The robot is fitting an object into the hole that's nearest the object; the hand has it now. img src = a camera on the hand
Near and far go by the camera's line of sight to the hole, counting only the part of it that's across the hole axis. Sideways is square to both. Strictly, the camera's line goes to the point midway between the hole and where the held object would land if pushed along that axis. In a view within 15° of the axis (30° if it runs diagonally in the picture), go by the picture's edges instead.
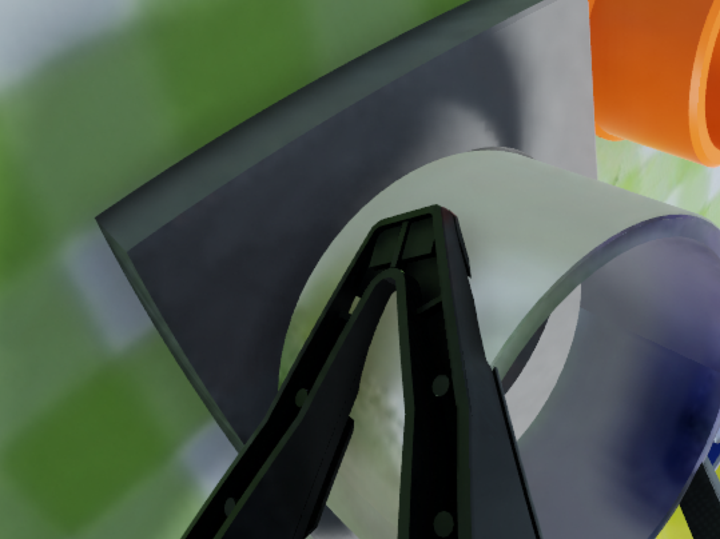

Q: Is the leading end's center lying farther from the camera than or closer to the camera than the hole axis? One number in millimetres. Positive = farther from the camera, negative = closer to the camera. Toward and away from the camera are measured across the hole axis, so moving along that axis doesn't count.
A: -28.8
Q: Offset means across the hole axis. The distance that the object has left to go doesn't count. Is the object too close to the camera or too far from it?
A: Too close
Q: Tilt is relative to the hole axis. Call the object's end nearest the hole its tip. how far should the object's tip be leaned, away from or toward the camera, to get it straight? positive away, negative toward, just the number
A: -8°
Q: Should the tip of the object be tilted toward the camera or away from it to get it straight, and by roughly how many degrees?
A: Toward the camera, 8°
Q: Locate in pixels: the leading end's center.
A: (459, 349)
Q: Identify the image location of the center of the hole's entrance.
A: (462, 311)
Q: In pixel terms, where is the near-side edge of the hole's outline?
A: (360, 248)
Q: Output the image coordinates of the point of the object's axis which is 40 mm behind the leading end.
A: (605, 437)
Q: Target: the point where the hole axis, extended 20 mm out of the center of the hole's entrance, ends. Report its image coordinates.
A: (521, 343)
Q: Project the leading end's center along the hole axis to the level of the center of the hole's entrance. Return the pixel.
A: (383, 304)
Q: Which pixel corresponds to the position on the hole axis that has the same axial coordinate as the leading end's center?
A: (534, 350)
